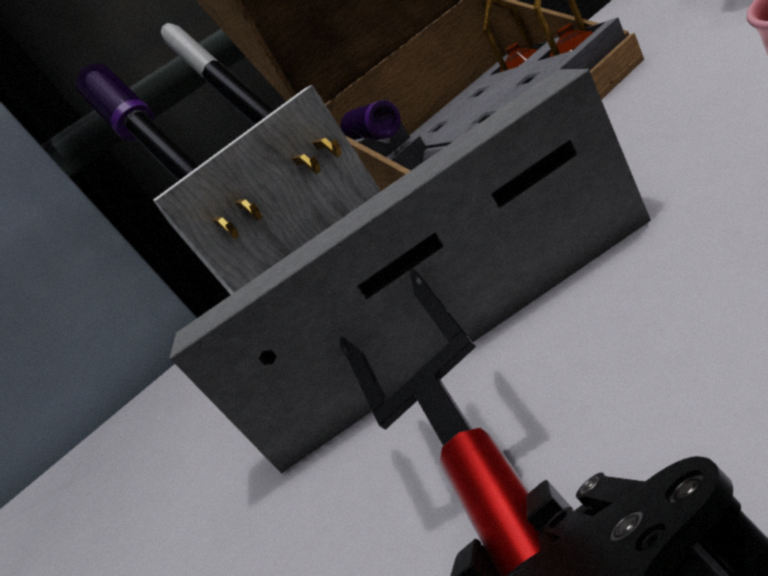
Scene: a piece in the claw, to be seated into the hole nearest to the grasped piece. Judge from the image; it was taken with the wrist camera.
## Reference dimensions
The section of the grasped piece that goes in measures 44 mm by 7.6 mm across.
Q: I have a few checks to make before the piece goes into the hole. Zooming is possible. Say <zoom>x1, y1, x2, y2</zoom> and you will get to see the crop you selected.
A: <zoom>190, 146, 620, 576</zoom>
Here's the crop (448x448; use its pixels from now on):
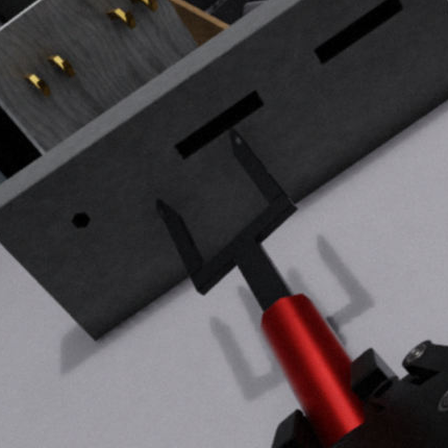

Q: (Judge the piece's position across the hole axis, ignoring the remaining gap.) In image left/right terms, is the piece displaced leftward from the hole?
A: Yes

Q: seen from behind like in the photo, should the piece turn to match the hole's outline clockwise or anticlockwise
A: clockwise

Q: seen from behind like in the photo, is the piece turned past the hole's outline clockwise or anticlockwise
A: anticlockwise

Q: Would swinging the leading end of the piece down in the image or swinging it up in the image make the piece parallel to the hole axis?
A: down

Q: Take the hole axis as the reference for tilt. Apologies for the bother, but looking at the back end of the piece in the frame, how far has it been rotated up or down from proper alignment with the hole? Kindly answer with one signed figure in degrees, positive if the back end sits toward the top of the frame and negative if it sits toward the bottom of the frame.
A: -11°

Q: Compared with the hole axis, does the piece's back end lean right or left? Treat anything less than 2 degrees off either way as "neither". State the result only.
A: right

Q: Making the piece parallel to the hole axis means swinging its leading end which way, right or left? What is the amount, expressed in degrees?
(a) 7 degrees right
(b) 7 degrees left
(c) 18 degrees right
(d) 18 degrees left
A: a

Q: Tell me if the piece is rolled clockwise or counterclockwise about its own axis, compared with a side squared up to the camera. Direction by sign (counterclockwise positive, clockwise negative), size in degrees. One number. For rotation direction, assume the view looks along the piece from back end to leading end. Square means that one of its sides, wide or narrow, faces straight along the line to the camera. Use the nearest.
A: 16

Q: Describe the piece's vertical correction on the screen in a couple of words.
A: Move it up

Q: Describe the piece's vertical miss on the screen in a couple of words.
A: Too far down

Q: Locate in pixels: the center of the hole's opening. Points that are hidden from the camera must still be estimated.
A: x=219, y=125

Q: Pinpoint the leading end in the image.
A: x=195, y=167

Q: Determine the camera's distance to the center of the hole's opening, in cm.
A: 26.8 cm

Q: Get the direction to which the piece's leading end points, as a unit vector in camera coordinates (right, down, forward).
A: [-0.33, -0.50, 0.80]

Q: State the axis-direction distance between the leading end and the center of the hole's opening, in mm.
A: 30.2

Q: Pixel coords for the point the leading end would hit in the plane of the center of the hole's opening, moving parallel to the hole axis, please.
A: x=181, y=142
